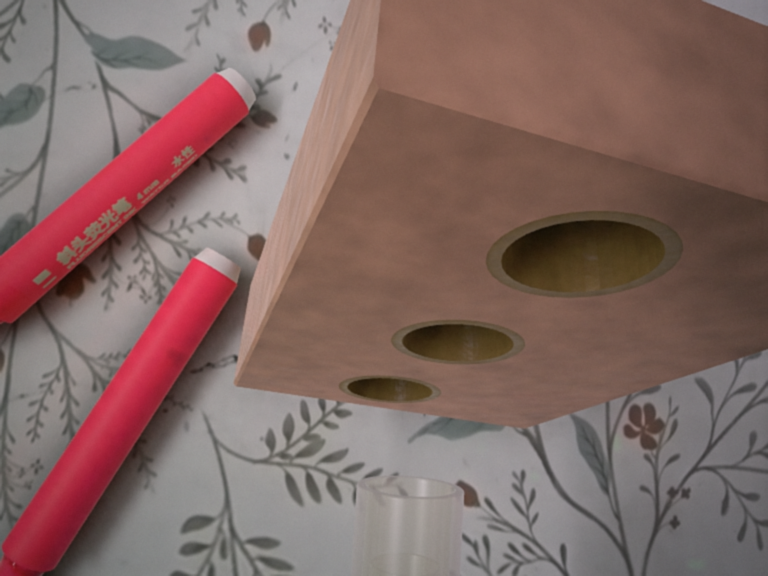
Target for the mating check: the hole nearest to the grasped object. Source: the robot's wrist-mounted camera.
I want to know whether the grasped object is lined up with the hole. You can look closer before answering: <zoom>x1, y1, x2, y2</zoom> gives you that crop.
<zoom>180, 106, 650, 576</zoom>
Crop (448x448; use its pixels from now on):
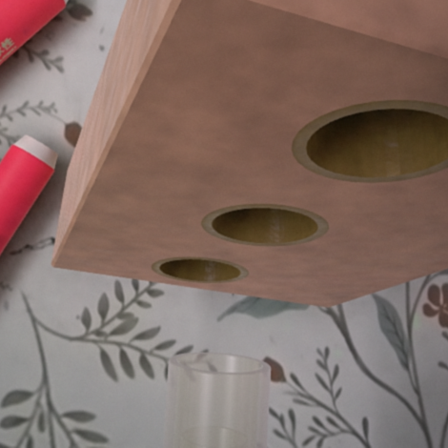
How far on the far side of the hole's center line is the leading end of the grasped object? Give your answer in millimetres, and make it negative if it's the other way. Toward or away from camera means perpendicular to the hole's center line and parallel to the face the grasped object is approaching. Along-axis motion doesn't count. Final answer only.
-5.9
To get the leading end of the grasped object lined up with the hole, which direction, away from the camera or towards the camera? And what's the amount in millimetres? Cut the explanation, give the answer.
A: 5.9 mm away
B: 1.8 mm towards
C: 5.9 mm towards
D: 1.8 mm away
A
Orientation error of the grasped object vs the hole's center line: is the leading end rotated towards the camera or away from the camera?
towards
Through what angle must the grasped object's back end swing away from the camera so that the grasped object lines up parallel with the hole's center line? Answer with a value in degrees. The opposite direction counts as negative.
-17.9
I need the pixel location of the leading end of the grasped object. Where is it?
(219, 362)
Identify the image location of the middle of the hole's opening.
(264, 227)
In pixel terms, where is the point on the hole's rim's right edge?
(317, 229)
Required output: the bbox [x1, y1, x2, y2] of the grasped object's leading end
[168, 352, 270, 374]
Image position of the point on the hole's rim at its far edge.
(262, 243)
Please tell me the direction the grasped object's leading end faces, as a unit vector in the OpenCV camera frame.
[0.06, -0.99, 0.11]
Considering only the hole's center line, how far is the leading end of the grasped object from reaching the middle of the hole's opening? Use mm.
23.6 mm
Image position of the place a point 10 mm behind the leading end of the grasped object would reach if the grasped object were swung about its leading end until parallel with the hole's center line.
(216, 436)
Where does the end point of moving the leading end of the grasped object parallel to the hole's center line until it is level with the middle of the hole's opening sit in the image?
(226, 213)
